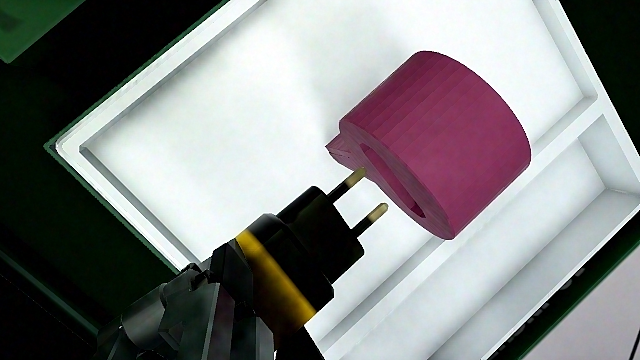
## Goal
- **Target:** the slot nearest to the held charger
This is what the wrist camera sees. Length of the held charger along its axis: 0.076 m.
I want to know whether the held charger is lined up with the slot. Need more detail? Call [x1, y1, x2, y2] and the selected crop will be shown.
[260, 120, 500, 360]
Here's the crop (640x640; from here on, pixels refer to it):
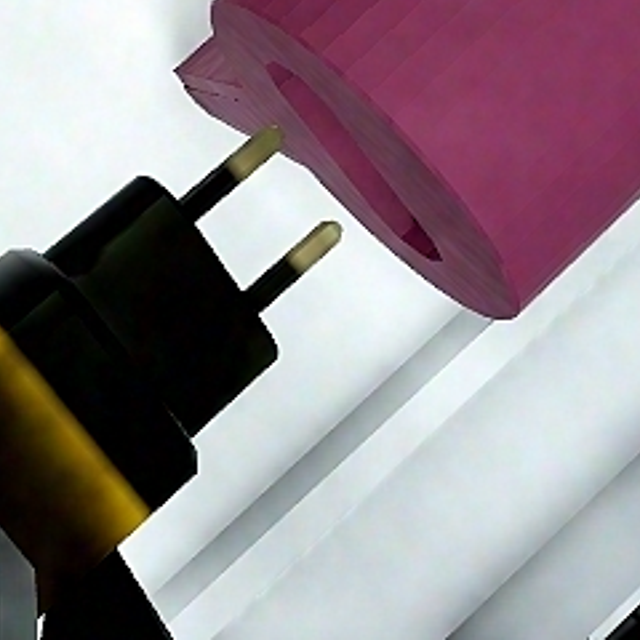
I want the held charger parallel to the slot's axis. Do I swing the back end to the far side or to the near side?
far side
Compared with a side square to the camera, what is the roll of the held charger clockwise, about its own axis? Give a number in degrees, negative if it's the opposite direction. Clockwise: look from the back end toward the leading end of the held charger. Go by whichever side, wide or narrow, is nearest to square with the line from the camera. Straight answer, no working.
30
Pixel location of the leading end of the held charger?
(309, 179)
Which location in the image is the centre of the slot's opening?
(353, 163)
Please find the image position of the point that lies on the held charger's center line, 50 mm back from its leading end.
(43, 412)
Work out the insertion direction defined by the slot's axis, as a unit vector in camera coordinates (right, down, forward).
[0.74, -0.67, 0.10]
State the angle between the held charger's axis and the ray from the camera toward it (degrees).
73 degrees
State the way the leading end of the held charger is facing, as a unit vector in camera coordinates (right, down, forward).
[0.75, -0.63, 0.22]
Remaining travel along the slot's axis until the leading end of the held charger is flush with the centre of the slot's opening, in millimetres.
6.3 mm
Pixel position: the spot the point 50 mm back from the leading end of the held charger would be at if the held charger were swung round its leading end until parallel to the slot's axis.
(50, 418)
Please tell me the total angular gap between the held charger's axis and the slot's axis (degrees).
7 degrees
